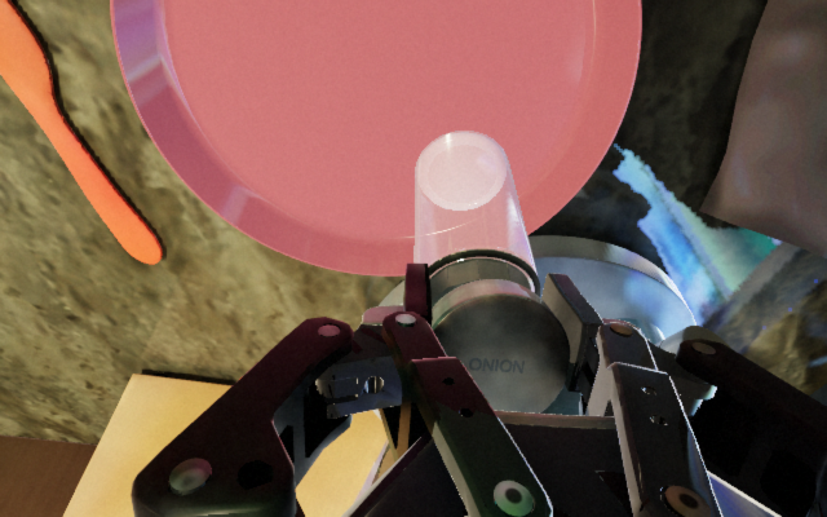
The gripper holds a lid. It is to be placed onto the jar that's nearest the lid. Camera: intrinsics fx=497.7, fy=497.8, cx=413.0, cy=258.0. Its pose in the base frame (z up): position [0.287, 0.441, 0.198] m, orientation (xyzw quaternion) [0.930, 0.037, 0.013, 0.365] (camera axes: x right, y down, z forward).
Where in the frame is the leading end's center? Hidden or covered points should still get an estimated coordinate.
x=488, y=345

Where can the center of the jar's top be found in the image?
x=479, y=319

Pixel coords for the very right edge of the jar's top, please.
x=537, y=313

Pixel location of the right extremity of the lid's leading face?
x=557, y=334

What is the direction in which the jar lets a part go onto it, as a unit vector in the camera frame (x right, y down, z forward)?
[0.00, -0.68, 0.73]

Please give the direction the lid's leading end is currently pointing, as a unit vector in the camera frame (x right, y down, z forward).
[-0.03, -0.27, 0.96]

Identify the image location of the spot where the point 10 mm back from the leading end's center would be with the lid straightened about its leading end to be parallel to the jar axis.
x=492, y=372

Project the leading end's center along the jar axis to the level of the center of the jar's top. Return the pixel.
x=484, y=318

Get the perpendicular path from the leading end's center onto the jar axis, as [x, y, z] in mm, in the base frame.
[-1.8, -0.7, 0.0]

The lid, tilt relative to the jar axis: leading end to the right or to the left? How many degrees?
6° left

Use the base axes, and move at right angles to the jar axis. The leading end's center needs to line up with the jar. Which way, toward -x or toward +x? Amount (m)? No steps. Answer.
0.0018 m -x

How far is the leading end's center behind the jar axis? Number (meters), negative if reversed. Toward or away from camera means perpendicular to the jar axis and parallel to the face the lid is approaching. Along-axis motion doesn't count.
-0.0003

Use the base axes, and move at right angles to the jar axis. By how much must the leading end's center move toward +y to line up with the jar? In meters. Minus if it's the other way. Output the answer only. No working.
-0.0007

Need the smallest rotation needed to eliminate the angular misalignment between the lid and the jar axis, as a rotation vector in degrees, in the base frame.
[27, 0, 0]

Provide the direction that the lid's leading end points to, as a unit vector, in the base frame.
[0.00, -0.45, -0.89]

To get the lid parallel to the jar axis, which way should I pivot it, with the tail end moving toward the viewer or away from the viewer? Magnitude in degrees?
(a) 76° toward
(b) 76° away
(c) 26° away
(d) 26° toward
c
